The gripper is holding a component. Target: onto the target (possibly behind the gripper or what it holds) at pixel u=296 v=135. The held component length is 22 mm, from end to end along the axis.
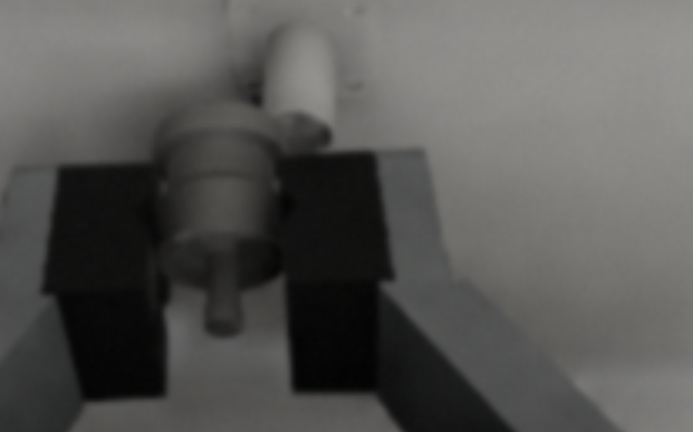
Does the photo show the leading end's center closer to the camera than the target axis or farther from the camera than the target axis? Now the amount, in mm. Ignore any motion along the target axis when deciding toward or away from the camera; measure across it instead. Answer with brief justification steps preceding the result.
Leading end at [219, 137], target at [296, 135]
Gap along the axis ≈ 3.8 mm
Pushed straight on, it lands at [222, 111]
Its miss has a component of 15.7 px closer to the camera
Scale that way ≈ 6.2 px/mm
Offset = 15.7 / 6.2 = 2.5 mm
=> closer, 2.5 mm

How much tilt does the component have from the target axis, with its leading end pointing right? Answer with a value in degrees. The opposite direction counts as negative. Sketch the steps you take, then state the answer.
Leading end at [219, 137]
20 mm back along its center line: [223, 310]
If it were straight, that would be at [200, 293]
The difference has a component of 24.0 px right
At about 10.44 px/mm, that's 24.0 / 10.44 = 2.3 mm
Its tail end leans asin(2.3 / 20) = 7° that way, so its leading end points left
=> -7

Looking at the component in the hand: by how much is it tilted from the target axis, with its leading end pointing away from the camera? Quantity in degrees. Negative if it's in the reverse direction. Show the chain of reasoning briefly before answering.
Leading end at [219, 137]
20 mm back along its center line: [223, 310]
If it were straight, that would be at [200, 293]
The difference has a component of 17.8 px farther from the camera
At about 6.16 px/mm, that's 17.8 / 6.16 = 2.9 mm
Its tail end leans asin(2.9 / 20) = 8° that way, so its leading end points closer to the camera
=> -8

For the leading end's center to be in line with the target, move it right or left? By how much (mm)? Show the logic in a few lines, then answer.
Leading end at [219, 137], target at [296, 135]
Gap along the axis ≈ 3.8 mm
Pushed straight on, it lands at [222, 111]
Its miss has a component of 76.1 px left
Scale that way ≈ 8.99 px/mm
Offset = 76.1 / 8.99 = 8.5 mm
=> right, 8.5 mm

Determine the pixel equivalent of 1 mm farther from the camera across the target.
6.1

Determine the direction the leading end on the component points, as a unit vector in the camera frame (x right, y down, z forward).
[0.01, -0.74, 0.67]

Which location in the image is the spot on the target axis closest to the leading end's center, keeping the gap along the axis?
[295, 160]
